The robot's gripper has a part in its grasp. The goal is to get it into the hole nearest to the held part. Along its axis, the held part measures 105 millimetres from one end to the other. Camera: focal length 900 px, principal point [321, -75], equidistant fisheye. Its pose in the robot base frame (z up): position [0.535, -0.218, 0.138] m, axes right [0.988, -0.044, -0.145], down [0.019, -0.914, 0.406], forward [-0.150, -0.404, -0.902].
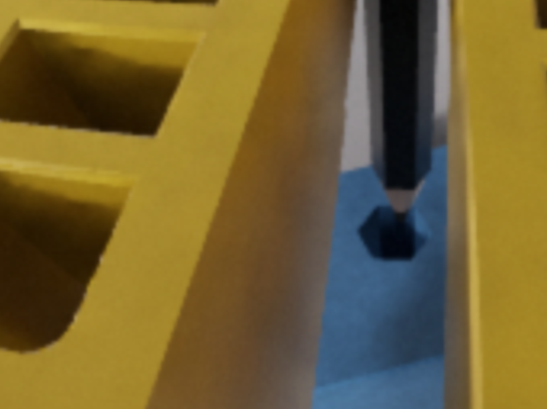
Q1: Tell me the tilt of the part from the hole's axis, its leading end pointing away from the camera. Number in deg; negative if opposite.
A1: 2.5

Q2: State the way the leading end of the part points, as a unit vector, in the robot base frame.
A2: [-0.02, -0.95, -0.30]

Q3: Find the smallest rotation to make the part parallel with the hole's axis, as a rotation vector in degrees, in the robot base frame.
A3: [-2, 0, 1]

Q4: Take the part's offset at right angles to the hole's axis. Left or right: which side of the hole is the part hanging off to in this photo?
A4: right

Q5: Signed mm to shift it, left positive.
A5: 1.0 mm

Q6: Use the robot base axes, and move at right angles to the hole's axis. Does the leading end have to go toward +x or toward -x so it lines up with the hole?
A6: -x

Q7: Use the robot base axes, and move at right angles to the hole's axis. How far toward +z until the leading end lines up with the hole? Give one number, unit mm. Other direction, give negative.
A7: 0.5

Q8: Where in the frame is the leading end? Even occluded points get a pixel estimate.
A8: [401, 219]

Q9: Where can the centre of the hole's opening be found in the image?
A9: [394, 232]

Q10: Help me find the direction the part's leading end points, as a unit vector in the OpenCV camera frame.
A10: [0.07, 0.75, 0.66]

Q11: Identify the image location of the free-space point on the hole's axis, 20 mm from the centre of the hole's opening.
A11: [391, 145]

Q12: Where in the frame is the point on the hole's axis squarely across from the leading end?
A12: [394, 222]

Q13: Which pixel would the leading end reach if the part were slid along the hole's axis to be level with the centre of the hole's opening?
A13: [401, 229]

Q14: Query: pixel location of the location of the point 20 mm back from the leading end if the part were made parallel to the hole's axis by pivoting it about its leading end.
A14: [398, 129]
